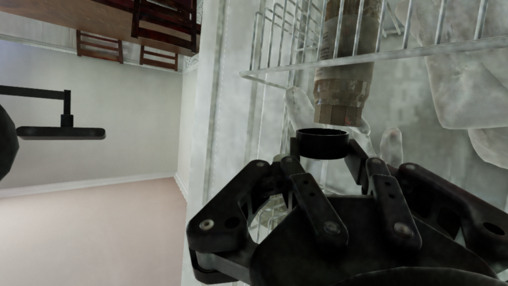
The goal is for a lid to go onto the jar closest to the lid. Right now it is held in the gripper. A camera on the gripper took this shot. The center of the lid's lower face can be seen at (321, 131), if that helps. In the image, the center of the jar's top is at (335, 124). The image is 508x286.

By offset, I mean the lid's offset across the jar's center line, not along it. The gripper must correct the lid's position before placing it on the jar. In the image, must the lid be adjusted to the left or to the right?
To the right
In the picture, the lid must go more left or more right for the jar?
More right
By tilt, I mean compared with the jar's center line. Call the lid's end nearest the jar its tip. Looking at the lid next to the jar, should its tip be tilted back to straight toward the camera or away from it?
Its tip should be tilted back away from the camera.
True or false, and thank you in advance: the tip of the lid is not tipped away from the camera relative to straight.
True
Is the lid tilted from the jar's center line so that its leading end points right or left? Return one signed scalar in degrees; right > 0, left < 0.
-4
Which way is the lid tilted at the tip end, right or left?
Left
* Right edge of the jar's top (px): (359, 127)
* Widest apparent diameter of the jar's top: 46 px
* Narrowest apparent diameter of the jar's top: 2 px
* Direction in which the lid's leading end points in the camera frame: [0.01, -0.99, -0.12]
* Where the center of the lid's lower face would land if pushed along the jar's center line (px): (322, 123)
